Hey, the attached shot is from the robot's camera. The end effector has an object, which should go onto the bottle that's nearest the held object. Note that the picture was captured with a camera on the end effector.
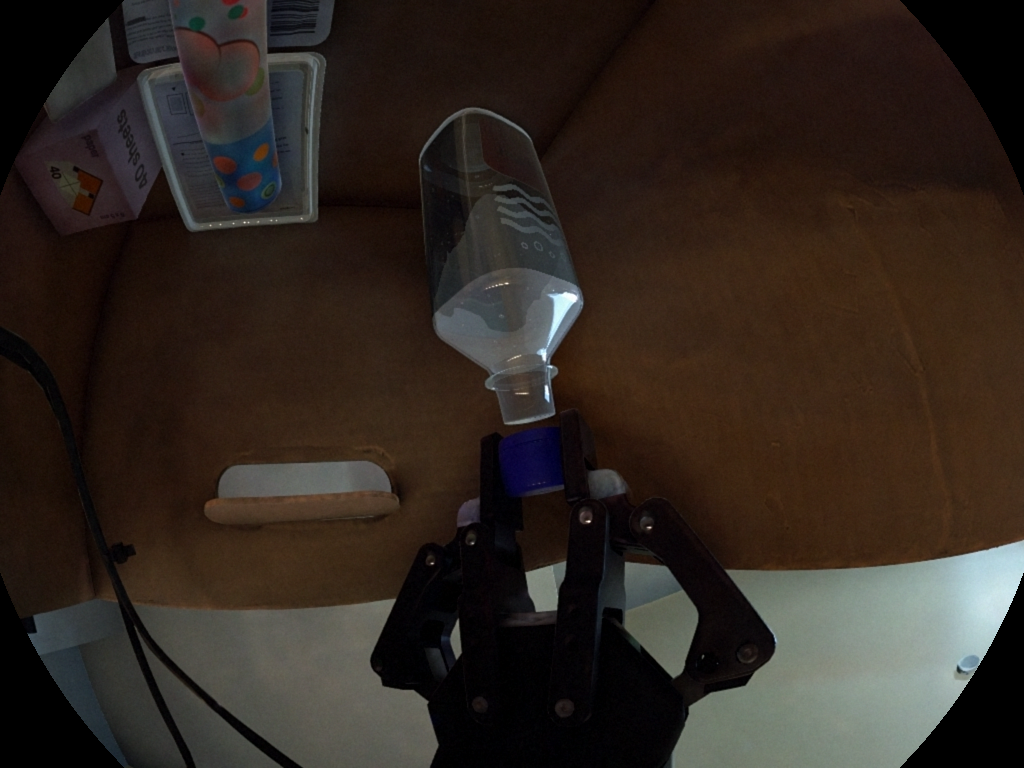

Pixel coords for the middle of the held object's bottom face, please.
(533, 437)
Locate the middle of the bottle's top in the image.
(529, 418)
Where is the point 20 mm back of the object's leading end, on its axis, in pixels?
(543, 486)
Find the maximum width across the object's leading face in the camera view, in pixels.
72 px
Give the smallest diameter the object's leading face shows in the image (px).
16 px
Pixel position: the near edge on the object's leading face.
(531, 428)
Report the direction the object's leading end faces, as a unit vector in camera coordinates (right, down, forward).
[-0.17, -0.91, 0.37]
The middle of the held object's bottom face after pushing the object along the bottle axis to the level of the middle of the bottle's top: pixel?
(528, 413)
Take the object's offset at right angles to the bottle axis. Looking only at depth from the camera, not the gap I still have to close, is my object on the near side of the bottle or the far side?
It's on the near side.
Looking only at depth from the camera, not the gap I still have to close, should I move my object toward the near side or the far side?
Toward the far side.
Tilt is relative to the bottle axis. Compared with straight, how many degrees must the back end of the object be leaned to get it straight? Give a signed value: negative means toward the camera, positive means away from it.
+7°
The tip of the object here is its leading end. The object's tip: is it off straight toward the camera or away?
Away, by 7°.
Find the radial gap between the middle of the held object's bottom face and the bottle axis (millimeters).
14.0 mm
